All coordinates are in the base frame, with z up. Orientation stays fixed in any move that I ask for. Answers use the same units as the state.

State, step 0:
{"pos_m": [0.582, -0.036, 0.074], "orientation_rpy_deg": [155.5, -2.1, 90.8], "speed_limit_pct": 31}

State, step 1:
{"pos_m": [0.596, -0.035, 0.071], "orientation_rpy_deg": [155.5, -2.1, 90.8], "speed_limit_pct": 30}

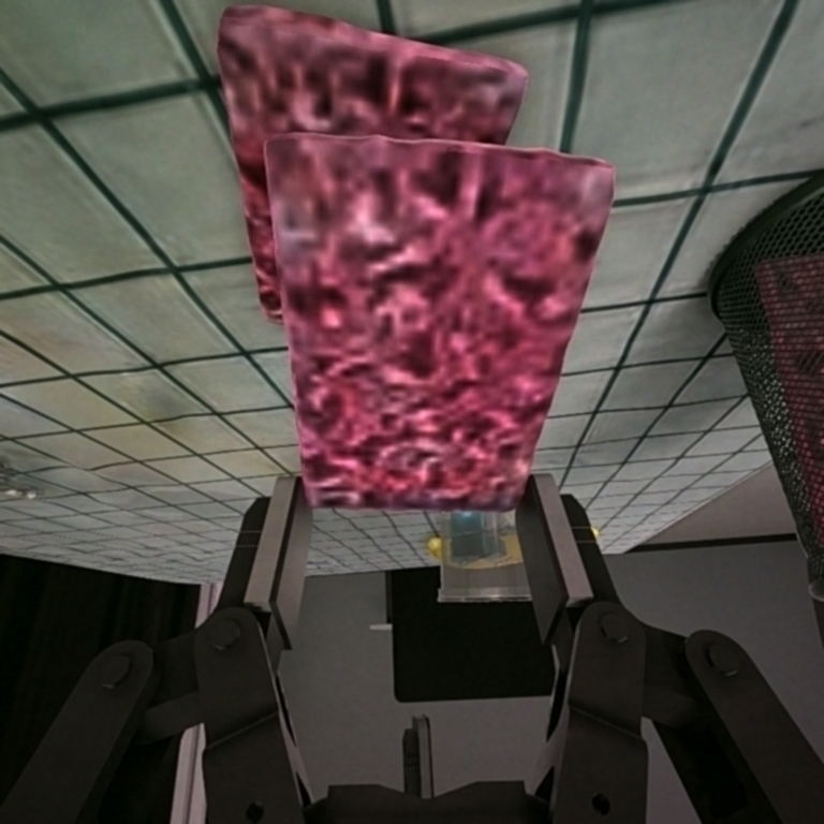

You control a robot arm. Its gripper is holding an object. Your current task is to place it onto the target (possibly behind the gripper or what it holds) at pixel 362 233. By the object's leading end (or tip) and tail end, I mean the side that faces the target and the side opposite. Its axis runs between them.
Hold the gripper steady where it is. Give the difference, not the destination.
[0.000, 0.000, 0.000]
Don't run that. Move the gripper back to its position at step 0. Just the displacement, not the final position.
[-0.014, -0.001, 0.003]
